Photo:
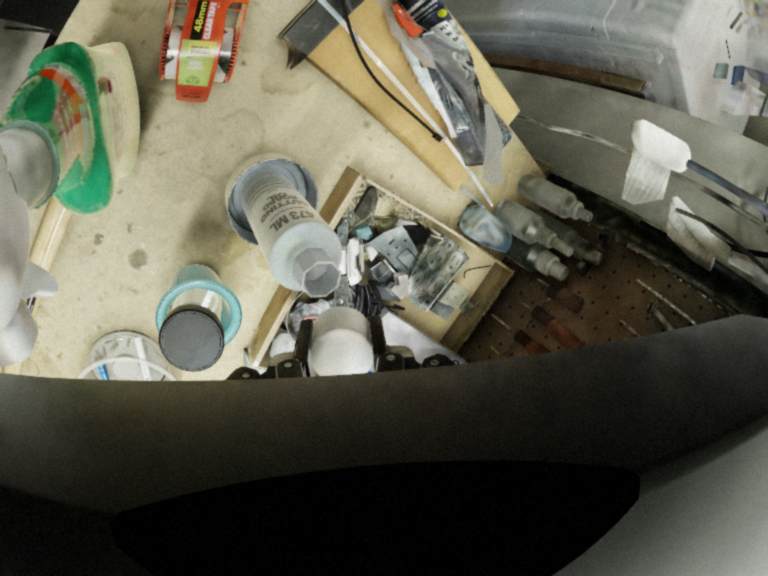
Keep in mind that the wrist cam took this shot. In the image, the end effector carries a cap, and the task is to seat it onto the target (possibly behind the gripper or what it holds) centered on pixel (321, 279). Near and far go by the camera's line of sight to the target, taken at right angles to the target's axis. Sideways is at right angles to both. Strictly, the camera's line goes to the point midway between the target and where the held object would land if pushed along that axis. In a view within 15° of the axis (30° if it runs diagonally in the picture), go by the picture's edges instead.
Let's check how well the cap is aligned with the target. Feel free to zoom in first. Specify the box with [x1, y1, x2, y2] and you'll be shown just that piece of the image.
[240, 200, 420, 380]
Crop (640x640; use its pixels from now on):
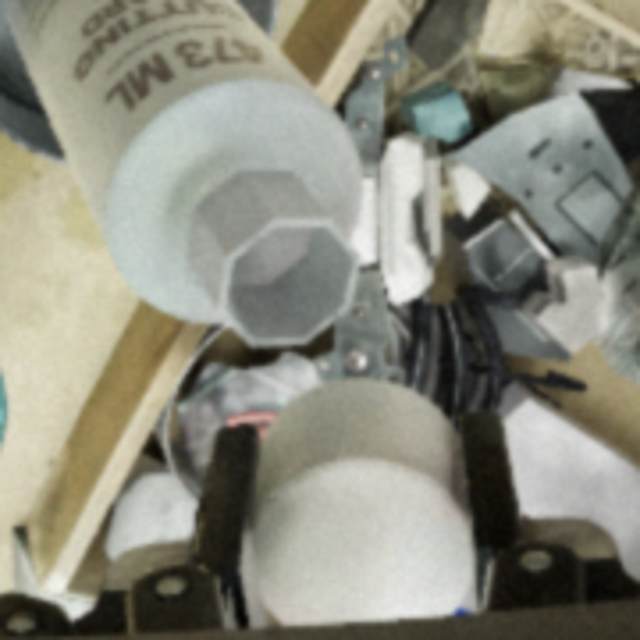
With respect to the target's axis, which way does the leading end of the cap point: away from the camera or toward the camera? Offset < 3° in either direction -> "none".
away
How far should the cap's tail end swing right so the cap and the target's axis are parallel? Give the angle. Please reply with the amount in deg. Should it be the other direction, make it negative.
15
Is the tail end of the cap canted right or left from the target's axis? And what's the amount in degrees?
left, 15°
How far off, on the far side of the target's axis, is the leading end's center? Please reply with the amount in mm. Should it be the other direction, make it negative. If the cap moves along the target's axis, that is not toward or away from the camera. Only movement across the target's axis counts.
8.7
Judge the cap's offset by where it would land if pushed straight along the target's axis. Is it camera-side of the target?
No.
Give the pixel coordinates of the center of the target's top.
(289, 284)
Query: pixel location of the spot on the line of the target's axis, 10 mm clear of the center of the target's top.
(309, 313)
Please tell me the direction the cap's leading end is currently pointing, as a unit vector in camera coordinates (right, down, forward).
[-0.09, -0.39, 0.91]
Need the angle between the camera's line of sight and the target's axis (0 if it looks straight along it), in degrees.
37°
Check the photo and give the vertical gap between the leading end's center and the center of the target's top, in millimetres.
38.9 mm
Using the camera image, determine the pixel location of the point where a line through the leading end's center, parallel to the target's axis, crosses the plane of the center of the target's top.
(278, 339)
